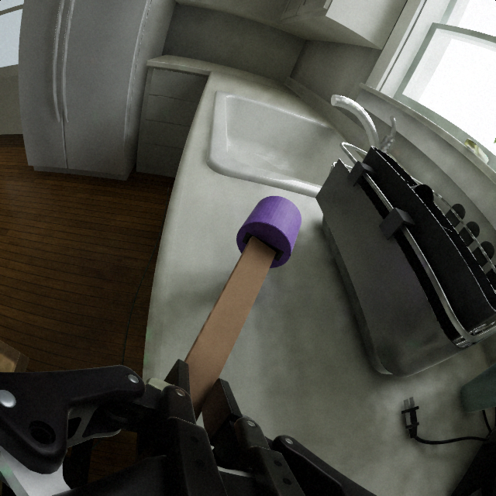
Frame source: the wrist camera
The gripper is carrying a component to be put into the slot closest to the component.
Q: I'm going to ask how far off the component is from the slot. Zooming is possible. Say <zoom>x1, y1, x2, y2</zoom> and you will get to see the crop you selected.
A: <zoom>180, 180, 340, 340</zoom>
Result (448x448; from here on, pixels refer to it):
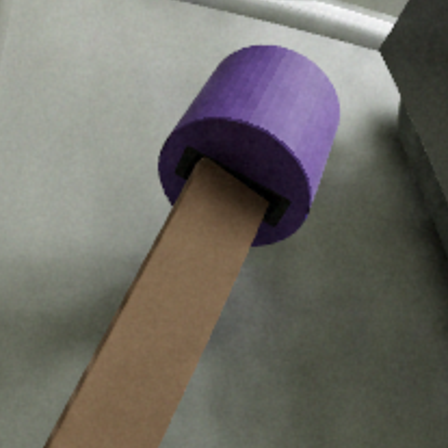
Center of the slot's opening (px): (231, 187)
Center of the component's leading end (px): (233, 182)
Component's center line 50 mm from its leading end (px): (155, 341)
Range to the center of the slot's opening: 18.3 cm
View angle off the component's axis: 54°
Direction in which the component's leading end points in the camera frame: [0.39, -0.74, 0.55]
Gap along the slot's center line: 1.4 mm
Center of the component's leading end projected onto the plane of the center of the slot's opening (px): (234, 179)
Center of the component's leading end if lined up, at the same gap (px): (230, 190)
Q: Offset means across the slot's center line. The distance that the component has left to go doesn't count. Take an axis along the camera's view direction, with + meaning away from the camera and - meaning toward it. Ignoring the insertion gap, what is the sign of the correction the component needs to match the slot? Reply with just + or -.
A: +
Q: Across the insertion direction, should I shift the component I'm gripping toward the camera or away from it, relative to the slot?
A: I should shift it away from the camera.
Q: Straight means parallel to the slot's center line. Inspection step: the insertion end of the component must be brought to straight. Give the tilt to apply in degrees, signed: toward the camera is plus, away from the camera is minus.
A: -13°
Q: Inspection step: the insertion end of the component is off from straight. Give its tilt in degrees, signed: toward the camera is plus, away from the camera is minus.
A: 13°
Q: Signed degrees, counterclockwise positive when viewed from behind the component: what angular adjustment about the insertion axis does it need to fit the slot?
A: +14
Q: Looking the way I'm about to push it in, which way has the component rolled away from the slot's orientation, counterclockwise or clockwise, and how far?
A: Clockwise, 14°.
